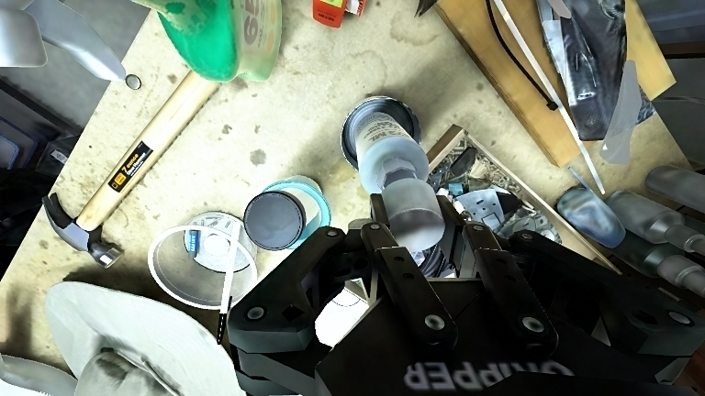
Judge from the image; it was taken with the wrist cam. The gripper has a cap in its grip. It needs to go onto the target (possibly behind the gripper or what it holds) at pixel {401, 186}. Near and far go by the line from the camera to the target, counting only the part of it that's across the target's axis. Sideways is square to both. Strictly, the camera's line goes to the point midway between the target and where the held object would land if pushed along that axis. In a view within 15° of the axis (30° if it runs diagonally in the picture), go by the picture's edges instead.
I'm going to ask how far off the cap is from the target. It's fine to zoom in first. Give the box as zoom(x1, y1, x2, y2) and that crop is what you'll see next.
zoom(340, 140, 470, 270)
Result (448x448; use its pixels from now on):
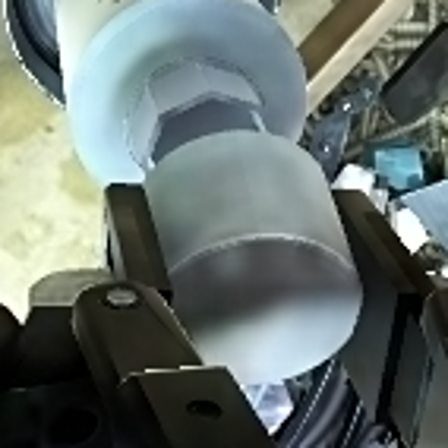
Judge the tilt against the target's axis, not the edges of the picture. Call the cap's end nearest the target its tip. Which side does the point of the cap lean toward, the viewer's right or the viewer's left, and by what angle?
The viewer's right, 8°
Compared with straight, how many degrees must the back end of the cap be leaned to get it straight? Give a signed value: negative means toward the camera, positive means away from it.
-15°
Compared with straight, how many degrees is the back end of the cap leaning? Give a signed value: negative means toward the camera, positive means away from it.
+15°
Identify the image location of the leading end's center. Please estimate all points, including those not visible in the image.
(230, 206)
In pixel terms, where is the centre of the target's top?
(211, 159)
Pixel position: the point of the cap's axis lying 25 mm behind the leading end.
(254, 315)
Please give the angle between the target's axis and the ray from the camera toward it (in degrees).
24°
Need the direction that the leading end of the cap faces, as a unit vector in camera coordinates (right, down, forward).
[0.00, -0.64, 0.77]
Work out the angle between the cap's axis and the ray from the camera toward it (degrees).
42°
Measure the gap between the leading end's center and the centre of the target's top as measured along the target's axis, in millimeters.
21 mm
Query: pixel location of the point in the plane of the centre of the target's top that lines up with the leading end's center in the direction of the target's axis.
(209, 160)
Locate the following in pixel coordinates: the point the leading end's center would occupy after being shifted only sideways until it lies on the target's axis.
(233, 205)
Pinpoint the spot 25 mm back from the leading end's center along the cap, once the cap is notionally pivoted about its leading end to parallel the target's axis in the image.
(262, 276)
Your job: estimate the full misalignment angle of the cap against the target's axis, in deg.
17°
